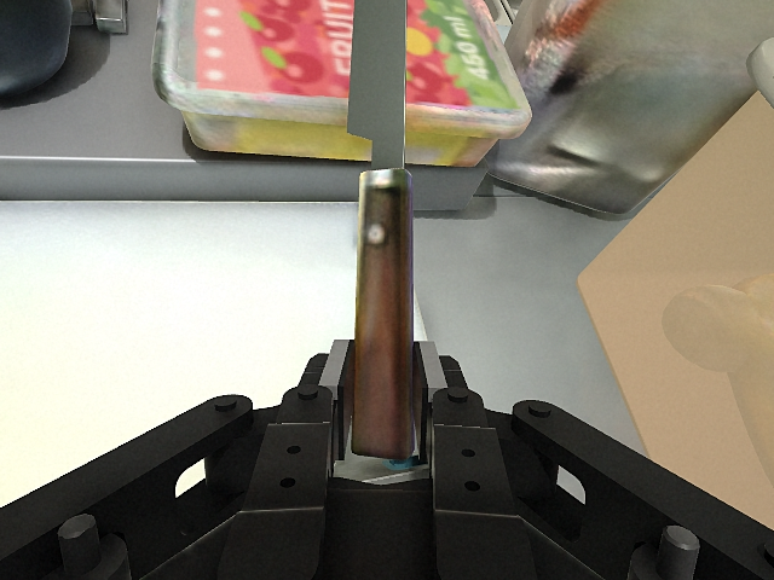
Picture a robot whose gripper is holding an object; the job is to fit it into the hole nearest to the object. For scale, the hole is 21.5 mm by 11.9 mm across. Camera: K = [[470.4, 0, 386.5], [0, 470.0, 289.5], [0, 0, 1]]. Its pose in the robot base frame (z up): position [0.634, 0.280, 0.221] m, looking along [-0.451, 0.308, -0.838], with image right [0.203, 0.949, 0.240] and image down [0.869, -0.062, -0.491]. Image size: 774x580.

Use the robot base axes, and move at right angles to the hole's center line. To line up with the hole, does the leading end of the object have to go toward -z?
No
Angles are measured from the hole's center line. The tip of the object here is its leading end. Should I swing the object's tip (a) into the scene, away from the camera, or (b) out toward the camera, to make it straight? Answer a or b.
b
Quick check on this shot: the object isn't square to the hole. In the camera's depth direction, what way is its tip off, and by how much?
Away from the camera, 2°
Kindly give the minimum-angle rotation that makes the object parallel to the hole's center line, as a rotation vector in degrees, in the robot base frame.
[2, -3, 5]
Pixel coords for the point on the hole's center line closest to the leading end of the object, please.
(421, 452)
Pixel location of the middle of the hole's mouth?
(422, 459)
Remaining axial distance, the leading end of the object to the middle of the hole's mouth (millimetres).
2 mm
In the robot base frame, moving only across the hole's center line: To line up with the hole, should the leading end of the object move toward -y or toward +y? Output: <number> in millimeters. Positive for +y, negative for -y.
13
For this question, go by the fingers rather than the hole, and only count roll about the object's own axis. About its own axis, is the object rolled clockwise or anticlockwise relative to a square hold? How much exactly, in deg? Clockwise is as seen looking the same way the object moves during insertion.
Clockwise, 19 degrees
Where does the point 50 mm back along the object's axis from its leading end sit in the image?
(384, 307)
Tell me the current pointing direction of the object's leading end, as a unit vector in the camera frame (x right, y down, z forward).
[-0.01, 1.00, -0.07]
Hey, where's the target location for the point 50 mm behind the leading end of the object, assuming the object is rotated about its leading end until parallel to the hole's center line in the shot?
(369, 308)
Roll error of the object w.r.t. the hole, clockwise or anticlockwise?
Clockwise
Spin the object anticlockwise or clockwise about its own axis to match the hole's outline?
Anticlockwise
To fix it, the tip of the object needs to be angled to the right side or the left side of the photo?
It needs to be angled to the right side.
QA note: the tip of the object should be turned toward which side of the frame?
Right
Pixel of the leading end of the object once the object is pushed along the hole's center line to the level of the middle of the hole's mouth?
(383, 462)
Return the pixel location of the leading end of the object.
(382, 455)
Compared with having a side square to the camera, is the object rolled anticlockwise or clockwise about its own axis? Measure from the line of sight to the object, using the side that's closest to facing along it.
Clockwise
